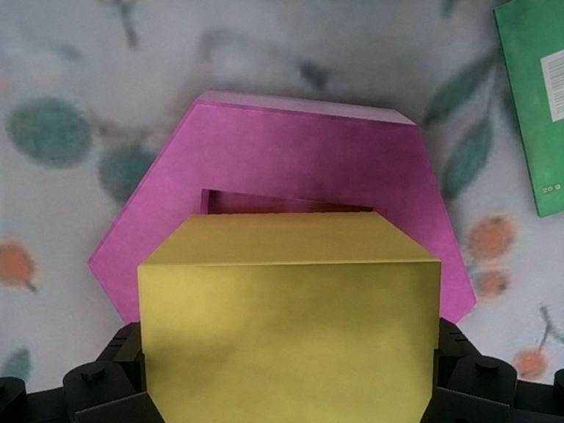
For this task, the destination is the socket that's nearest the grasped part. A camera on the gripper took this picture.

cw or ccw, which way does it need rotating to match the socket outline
cw
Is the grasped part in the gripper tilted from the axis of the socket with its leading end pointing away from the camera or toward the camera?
Away
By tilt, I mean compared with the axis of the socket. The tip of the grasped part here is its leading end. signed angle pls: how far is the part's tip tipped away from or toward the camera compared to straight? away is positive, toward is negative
+10.8°
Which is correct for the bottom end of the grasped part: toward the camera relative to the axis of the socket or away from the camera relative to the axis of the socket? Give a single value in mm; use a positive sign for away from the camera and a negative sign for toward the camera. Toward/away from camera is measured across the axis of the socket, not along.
3.9
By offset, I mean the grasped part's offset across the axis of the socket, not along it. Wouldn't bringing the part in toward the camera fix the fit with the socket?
Yes
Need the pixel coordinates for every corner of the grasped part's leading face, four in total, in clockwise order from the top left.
x=190, y=214, x=378, y=211, x=375, y=389, x=198, y=392
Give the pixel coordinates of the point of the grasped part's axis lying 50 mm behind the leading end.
x=288, y=368
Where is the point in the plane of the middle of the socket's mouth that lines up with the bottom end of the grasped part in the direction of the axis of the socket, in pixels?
x=285, y=292
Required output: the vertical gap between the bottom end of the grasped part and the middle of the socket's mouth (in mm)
9.4 mm
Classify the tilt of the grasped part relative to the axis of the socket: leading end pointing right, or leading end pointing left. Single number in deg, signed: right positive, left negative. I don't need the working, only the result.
-0.5
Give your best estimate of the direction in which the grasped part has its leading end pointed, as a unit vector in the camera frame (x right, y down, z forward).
[-0.01, -0.16, 0.99]
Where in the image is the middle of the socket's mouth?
x=284, y=283
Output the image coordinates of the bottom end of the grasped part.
x=285, y=305
